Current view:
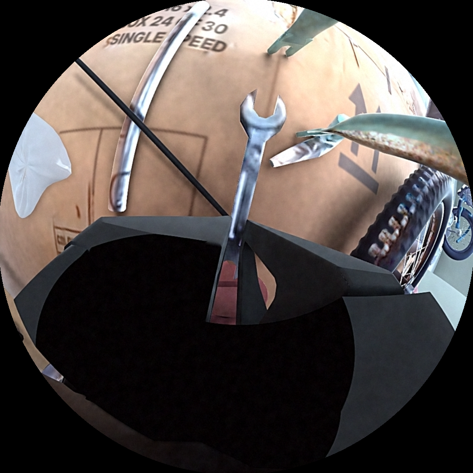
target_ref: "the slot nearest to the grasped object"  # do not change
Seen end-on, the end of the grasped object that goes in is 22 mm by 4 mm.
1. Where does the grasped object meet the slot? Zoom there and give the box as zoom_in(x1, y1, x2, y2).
zoom_in(150, 160, 310, 320)
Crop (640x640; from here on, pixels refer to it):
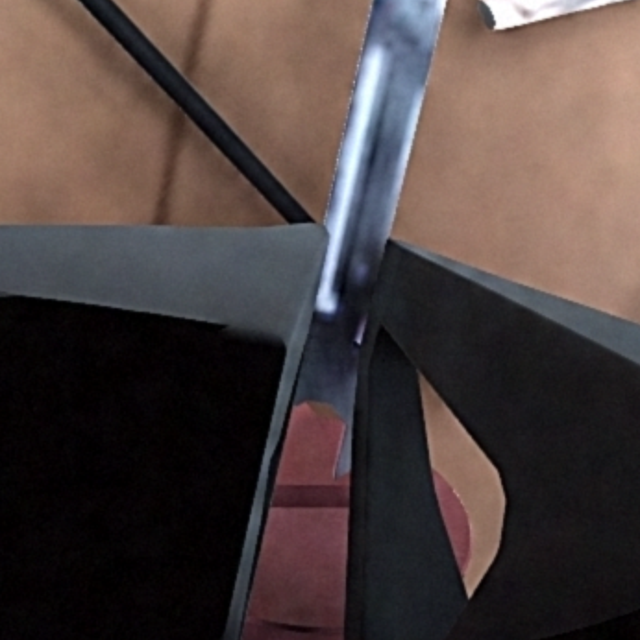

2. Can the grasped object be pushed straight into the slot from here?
Not yet. Tilt the grasped object's rear end 6 degrees away from the camera, pivoting on its leading end. Roll it 13 degrees counterclockwise, as seen from its rear end. Shift the grasped object 3 mm toward the camera. Then guide it straight in.

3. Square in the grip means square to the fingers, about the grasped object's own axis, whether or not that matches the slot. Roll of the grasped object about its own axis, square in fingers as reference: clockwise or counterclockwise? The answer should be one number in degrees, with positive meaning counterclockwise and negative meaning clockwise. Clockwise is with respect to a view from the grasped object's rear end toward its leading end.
1

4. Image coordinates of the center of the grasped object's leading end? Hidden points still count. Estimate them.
(302, 470)

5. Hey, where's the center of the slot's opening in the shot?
(298, 496)

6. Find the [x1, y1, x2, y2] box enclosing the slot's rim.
[222, 482, 374, 507]

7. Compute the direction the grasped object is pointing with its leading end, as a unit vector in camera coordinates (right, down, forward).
[-0.21, 0.89, 0.41]

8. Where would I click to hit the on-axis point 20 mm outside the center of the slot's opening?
(319, 389)

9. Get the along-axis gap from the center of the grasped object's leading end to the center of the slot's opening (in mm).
3 mm

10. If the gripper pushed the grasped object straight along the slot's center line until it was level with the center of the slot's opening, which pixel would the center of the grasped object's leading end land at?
(299, 484)
